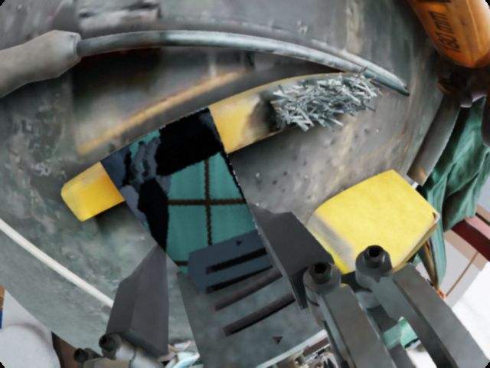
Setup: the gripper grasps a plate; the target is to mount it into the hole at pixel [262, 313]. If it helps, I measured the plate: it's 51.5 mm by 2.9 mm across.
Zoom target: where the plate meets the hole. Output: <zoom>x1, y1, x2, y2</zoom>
<zoom>110, 88, 390, 368</zoom>
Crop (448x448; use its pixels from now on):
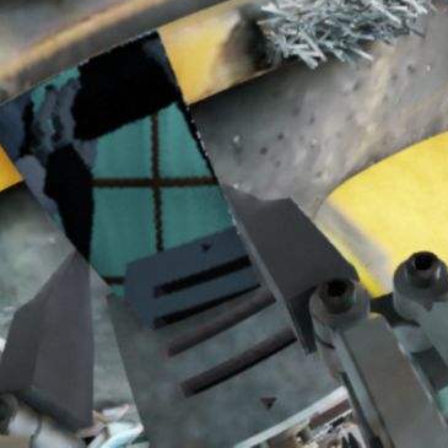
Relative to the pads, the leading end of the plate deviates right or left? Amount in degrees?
0°
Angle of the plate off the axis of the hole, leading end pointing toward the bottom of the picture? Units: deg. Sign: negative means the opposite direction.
+5
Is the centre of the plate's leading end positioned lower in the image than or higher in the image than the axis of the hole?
Higher
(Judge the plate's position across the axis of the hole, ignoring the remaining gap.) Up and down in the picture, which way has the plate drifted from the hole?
Up
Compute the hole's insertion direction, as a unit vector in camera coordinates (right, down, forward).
[0.29, 0.75, 0.59]
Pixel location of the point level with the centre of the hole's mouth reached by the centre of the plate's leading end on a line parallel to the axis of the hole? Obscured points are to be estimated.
(209, 313)
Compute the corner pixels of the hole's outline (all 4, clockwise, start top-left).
(179, 383), (299, 319), (309, 332), (185, 398)
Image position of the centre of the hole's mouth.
(244, 361)
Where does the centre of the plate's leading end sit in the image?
(205, 308)
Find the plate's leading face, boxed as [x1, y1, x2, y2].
[152, 282, 260, 330]
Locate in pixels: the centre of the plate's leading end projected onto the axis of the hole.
(240, 357)
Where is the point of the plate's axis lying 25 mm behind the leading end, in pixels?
(183, 276)
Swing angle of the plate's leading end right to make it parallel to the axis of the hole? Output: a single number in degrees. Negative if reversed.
-1
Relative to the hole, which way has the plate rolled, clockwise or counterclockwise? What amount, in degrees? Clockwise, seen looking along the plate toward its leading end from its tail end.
6° clockwise
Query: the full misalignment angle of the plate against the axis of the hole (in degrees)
5
